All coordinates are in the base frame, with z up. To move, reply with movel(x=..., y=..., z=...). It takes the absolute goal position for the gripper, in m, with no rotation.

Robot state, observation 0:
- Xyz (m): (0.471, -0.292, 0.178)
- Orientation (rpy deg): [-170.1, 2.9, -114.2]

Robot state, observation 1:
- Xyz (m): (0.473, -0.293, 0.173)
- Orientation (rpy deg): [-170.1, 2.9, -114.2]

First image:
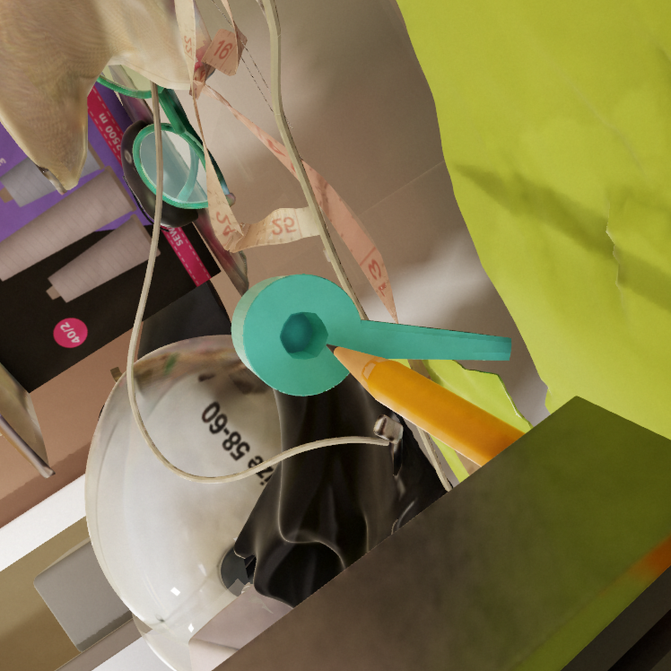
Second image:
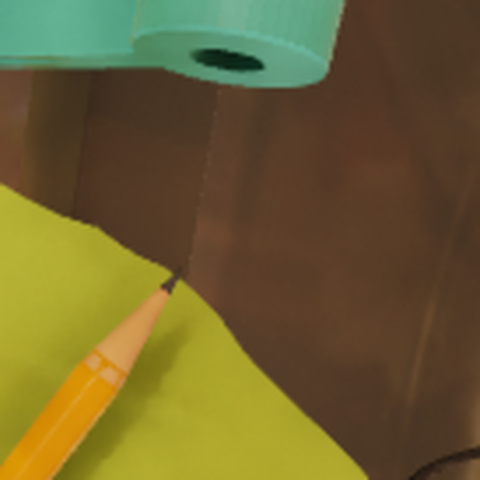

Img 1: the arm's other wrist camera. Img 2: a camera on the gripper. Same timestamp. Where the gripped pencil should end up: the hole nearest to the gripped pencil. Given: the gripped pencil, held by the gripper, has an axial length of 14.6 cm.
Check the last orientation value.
[-170.1, 2.9, -114.2]
